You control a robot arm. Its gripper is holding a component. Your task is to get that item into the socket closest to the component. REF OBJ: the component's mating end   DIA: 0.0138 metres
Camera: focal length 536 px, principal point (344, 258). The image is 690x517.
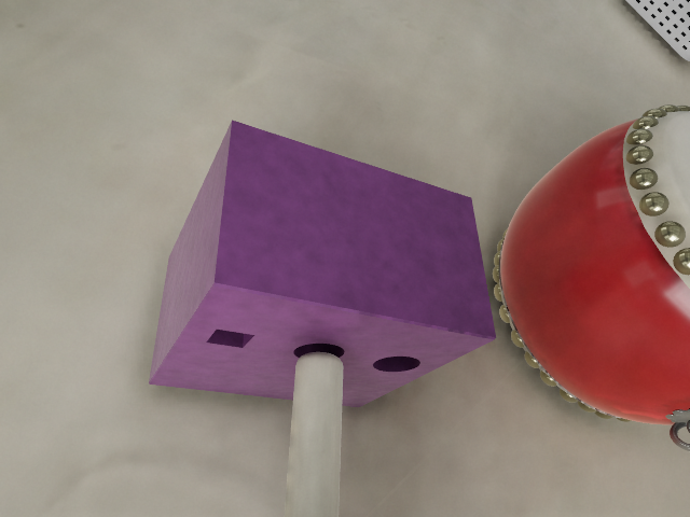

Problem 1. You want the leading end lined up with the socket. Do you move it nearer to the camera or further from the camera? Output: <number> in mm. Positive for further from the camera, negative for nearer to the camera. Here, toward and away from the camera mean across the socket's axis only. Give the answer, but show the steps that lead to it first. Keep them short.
Leading end at (320, 357), socket at (319, 352)
Gap along the axis ≈ 4.3 mm
Pushed straight in, it lands at (320, 343)
Its miss has a component of 8.9 px nearer to the camera
Scale that way ≈ 1.17 px/mm
Offset = 8.9 / 1.17 = 7.6 mm
Final answer: +7.6
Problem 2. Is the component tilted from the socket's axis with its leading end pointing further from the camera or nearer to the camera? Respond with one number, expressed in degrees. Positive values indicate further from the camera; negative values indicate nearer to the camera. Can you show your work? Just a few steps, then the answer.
If it were straight, the component would be seen about 71° from end-on
It's seen about 70° from end-on
Its back end leans 71 - 70 = 1° nearer to the camera, so its leading end points further from the camera
Final answer: +1
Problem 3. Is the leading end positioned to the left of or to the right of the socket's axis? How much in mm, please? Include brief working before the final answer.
Leading end at (320, 357), socket at (319, 352)
Gap along the axis ≈ 4.3 mm
Pushed straight in, it lands at (320, 343)
Its miss has a component of 1.0 px to the right
Scale that way ≈ 3.31 px/mm
Offset = 1.0 / 3.31 = 0.3 mm
Final answer: right, 0.3 mm
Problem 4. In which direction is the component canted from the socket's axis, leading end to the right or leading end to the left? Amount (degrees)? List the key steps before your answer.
Leading end at (320, 357)
30 mm back along its center line: (314, 466)
If it were straight, that would be at (320, 466)
The difference has a component of 6.0 px to the left
At about 3.79 px/mm, that's 6.0 / 3.79 = 1.6 mm
Its back end leans asin(1.6 / 30) = 3° that way, so its leading end points to the right
Final answer: right, 3 deg
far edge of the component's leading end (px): (320, 365)
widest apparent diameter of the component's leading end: 44 px
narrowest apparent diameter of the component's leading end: 16 px
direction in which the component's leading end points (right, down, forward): [0.03, -0.86, 0.51]
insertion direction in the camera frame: [-0.02, -0.87, 0.50]
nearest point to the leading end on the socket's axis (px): (319, 366)
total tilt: 3 deg
